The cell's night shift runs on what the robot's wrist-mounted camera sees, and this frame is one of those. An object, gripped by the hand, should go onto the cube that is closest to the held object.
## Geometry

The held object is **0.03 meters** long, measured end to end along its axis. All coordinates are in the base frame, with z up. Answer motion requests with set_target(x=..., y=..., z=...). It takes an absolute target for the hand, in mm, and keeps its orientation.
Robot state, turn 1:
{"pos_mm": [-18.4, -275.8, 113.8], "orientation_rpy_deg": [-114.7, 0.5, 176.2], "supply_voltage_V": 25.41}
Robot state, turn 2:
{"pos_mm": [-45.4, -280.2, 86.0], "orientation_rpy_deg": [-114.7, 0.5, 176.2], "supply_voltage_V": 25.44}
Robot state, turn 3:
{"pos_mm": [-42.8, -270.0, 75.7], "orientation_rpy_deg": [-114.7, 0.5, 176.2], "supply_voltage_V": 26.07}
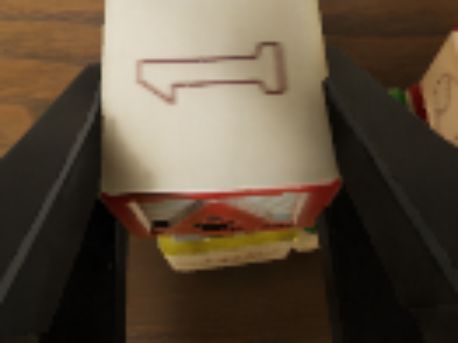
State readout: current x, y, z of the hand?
[-42.8, -270.0, 75.7]
